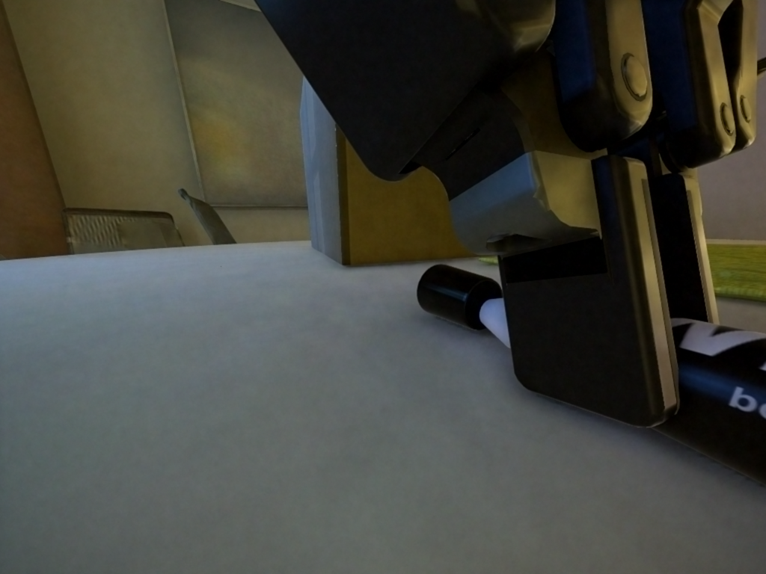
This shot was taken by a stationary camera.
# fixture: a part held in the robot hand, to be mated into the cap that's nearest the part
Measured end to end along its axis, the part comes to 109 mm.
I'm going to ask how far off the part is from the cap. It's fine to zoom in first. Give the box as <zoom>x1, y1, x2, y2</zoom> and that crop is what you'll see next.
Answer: <zoom>430, 260, 530, 360</zoom>
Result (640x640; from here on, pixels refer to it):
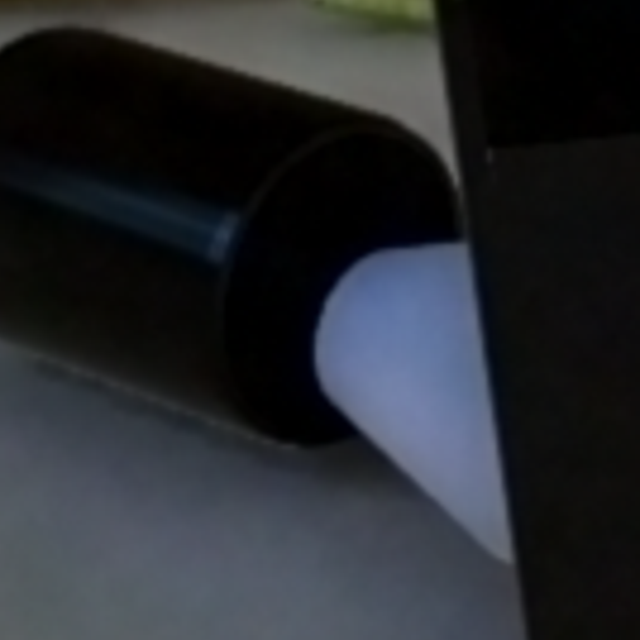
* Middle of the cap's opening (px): (344, 286)
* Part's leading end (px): (379, 332)
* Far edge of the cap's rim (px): (442, 321)
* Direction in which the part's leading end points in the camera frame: [-0.41, -0.18, 0.89]
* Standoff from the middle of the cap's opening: 1.6 mm
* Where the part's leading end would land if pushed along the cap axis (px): (352, 322)
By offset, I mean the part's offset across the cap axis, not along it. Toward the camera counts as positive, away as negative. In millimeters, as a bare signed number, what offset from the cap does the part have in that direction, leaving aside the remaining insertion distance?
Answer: -1.4
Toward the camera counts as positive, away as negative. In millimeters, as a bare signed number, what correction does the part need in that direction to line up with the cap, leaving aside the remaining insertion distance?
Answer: 1.4
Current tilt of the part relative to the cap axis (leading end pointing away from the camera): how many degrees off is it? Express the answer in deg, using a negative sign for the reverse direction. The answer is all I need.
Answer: 0
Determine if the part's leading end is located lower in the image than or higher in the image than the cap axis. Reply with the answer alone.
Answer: Lower
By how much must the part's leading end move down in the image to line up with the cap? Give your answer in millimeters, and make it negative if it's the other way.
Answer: -1.5
